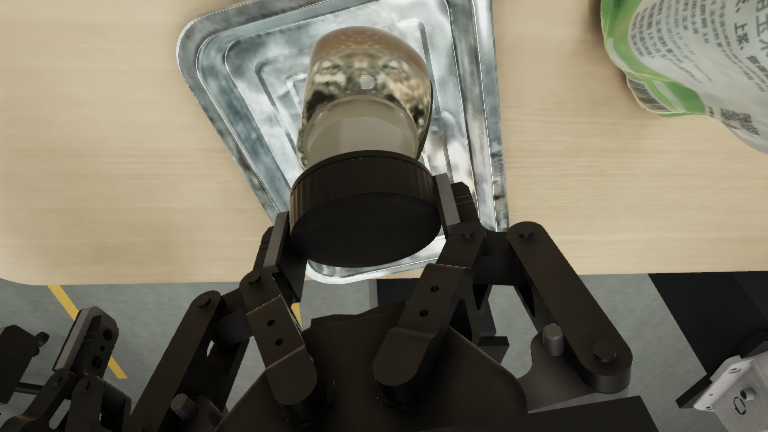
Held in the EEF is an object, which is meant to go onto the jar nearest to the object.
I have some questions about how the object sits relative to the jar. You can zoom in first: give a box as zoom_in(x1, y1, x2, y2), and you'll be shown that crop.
zoom_in(170, 0, 520, 350)
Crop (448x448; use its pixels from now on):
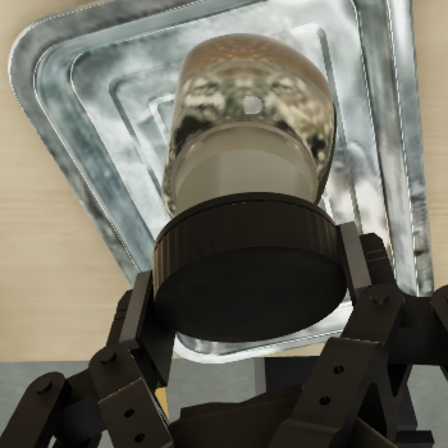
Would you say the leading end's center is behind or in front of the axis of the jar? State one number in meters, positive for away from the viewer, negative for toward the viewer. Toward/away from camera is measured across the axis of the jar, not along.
-0.0124
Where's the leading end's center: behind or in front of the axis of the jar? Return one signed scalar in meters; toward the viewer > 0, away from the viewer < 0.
0.0124
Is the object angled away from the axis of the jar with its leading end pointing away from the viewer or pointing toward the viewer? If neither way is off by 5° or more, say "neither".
Toward
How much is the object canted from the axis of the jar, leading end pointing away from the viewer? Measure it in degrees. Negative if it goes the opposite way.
-14
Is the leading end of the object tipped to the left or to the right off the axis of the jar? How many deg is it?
Left, 4°
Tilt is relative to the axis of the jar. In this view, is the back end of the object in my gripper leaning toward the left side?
No
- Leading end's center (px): [247, 251]
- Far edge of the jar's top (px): [247, 258]
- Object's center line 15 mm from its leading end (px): [251, 289]
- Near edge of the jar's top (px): [242, 148]
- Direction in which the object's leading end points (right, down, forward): [-0.13, -0.85, 0.52]
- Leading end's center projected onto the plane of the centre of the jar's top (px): [244, 182]
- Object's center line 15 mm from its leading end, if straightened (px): [248, 282]
